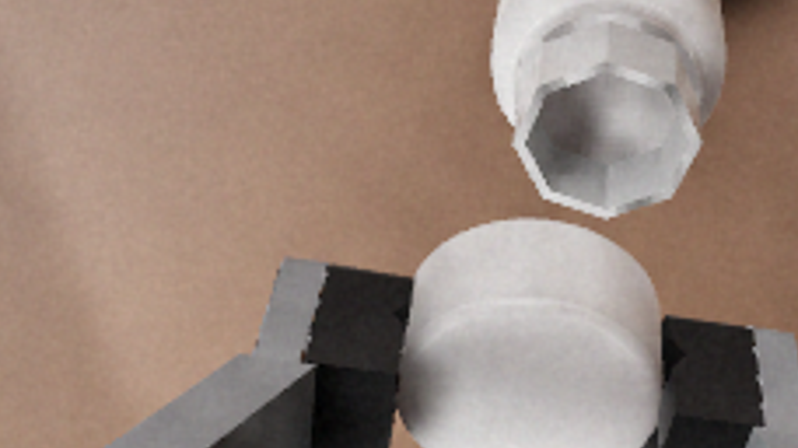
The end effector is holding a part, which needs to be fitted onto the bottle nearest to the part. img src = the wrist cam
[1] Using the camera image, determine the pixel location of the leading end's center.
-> x=533, y=315

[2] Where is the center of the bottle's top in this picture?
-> x=606, y=144

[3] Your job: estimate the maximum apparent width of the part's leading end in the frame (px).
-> 252

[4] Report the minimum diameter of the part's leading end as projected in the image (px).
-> 182

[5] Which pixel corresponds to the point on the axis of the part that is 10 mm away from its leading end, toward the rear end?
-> x=528, y=377

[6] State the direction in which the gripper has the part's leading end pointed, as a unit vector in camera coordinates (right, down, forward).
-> [0.05, -0.66, 0.75]

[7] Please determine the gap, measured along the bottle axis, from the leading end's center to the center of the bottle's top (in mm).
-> 26.4

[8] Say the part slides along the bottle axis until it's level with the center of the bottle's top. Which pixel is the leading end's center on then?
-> x=544, y=183

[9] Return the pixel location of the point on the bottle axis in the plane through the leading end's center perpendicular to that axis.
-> x=604, y=274

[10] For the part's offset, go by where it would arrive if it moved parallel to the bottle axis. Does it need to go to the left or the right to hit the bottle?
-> right

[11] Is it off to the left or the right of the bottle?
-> left

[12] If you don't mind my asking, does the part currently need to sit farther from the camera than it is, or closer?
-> closer

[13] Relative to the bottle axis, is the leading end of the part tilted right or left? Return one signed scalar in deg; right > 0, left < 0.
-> -0.6
